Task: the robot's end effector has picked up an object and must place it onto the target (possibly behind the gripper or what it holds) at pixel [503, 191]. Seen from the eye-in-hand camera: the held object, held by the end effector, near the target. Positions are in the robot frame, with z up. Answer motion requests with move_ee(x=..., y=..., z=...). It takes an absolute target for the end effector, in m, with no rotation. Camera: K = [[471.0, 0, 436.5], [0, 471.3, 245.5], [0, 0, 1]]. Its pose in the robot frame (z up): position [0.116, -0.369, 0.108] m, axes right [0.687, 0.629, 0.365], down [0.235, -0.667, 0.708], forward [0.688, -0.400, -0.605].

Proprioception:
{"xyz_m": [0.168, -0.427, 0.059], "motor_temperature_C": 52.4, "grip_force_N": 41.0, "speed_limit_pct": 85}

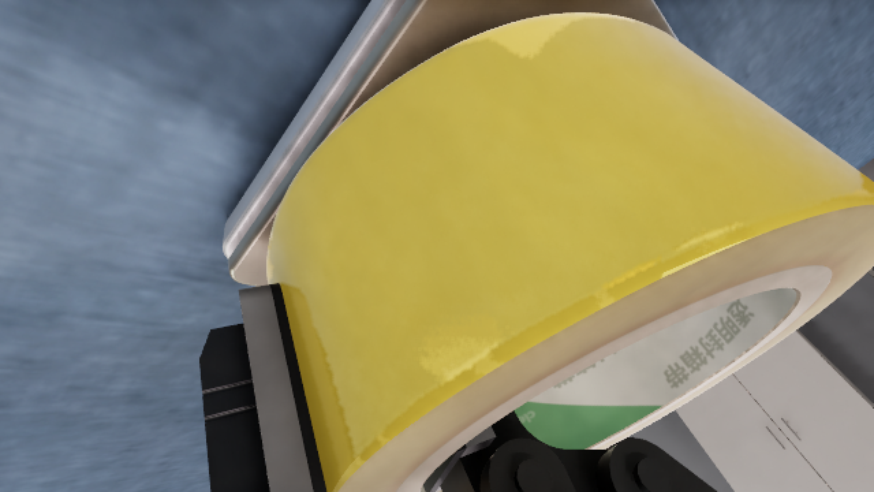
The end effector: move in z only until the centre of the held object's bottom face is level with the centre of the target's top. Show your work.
Now at [0.168, -0.427, 0.059]
Move by [0.000, 0.000, -0.009]
x: 0.168 + 0.000 = 0.168
y: -0.427 + 0.000 = -0.427
z: 0.059 - 0.009 = 0.050
Final answer: move_ee(x=0.168, y=-0.427, z=0.050)

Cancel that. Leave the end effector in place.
move_ee(x=0.168, y=-0.427, z=0.059)
